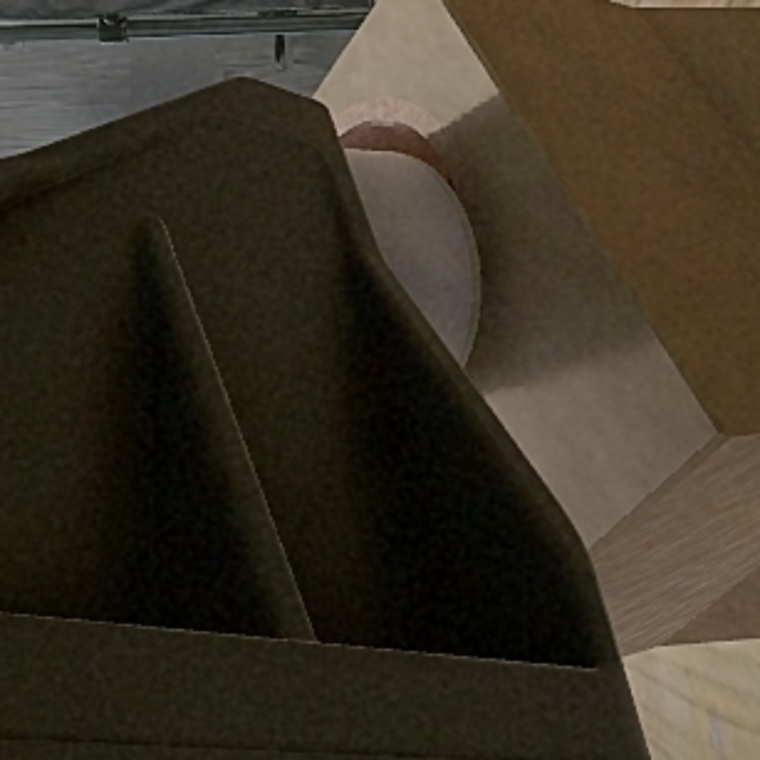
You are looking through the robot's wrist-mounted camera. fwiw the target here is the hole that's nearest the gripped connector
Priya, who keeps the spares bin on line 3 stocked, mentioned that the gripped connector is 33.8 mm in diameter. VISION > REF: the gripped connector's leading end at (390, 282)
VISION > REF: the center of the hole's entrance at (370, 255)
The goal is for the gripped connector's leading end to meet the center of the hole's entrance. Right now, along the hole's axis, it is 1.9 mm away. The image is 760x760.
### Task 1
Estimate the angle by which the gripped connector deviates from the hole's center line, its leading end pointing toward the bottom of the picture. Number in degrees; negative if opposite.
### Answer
-3
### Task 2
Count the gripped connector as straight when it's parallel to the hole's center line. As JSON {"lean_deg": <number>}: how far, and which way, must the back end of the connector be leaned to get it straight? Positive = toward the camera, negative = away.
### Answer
{"lean_deg": -2}
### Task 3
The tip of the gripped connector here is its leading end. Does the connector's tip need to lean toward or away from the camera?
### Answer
It needs to lean toward the camera.
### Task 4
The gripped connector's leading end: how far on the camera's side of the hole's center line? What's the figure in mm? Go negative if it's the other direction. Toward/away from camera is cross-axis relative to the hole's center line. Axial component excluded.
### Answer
6.7
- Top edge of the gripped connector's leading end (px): (390, 152)
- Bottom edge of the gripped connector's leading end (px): (390, 416)
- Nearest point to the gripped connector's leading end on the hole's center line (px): (359, 254)
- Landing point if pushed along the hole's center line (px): (401, 282)
